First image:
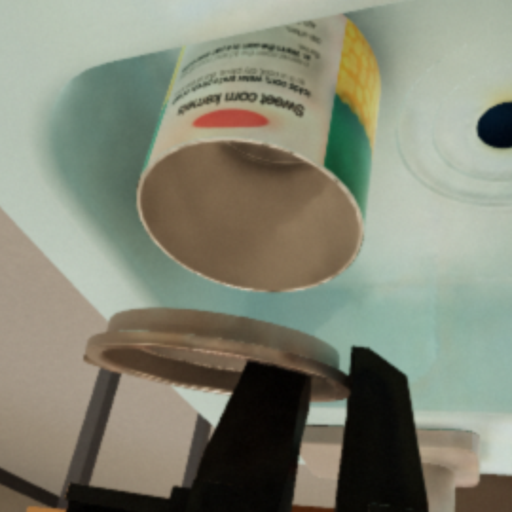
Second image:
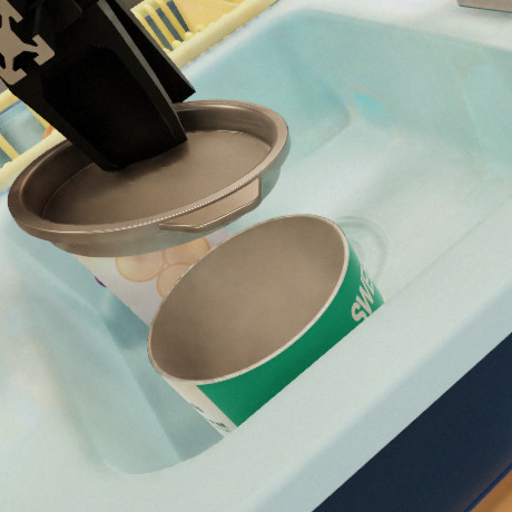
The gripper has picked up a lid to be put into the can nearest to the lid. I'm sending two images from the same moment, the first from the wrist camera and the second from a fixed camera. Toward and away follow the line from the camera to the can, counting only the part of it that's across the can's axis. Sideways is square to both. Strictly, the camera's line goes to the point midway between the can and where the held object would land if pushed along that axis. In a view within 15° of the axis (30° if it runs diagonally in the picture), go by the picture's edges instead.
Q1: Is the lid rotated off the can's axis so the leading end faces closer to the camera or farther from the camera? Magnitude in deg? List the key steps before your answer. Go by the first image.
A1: Leading end at (225, 342)
10 mm back along its center line: (219, 383)
If it were straight, that would be at (217, 379)
The difference has a component of 4.7 px farther from the camera
At about 1.73 px/mm, that's 4.7 / 1.73 = 2.7 mm
Its rear end leans asin(2.7 / 10) = 16° that way, so its leading end points closer to the camera
So: 16° closer

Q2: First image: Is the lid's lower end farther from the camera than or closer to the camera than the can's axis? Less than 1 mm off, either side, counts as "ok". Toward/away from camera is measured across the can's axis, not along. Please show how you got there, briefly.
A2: The first image: leading end at (225, 342), can at (248, 227)
The second image: leading end at (165, 190), can at (245, 290)
Let g be the gap along the axis, d the offset away from the first image's camera, and s the offset to the right in the first image
s ≈ 0.3 mm
In the first image it looks 27.0 mm out along the axis: 0.78 g + 0.62 d = 27.0
In the second image it looks 0.0 mm across the axis (right is positive): 0.92 d + 0.39 s = 0.0
Solving: g = 34.7 mm, d = -0.1 mm
So: ok

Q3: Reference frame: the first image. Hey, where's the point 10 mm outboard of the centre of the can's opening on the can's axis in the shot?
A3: (242, 258)

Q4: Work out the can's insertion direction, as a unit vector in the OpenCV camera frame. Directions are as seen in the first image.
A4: [0.16, -0.89, 0.42]

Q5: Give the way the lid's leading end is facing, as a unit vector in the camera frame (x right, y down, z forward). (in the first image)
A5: [0.14, -0.98, 0.16]

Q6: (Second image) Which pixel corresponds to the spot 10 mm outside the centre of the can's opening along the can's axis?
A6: (224, 264)

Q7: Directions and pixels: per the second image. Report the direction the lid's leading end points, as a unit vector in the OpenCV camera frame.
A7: [0.12, 0.78, 0.61]

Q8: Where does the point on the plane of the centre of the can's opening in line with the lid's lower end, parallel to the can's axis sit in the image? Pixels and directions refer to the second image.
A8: (244, 289)

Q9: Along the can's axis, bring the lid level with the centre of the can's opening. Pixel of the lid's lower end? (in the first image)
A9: (250, 227)

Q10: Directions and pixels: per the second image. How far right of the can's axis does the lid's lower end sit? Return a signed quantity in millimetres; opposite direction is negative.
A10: 0.0
